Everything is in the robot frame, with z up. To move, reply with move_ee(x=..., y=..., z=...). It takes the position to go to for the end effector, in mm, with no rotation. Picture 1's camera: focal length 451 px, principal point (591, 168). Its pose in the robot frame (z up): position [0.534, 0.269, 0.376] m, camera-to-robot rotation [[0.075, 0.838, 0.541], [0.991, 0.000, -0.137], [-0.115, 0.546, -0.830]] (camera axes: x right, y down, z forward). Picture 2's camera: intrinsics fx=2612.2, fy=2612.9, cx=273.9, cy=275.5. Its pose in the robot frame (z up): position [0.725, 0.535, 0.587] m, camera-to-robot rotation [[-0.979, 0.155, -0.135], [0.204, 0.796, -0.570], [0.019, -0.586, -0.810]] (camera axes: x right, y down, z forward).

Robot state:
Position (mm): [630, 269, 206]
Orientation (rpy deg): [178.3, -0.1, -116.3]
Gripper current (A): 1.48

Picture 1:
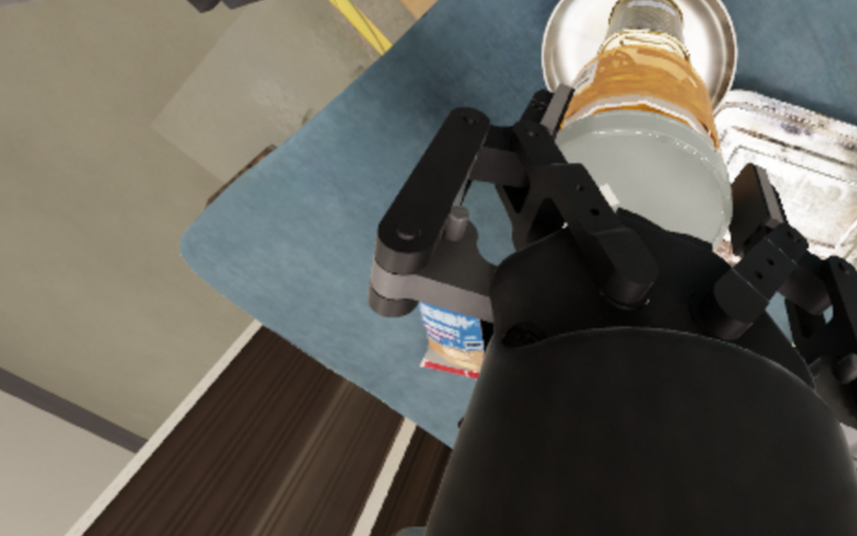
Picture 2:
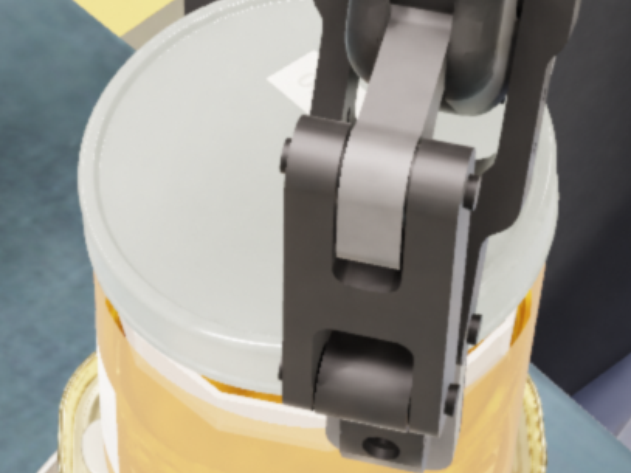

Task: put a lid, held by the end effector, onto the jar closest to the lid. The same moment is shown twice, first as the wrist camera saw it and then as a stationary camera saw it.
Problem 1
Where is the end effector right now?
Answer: [630, 269, 206]

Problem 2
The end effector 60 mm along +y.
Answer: move_ee(x=630, y=329, z=206)

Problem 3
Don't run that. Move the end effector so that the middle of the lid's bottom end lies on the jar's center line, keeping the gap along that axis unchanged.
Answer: move_ee(x=630, y=269, z=206)
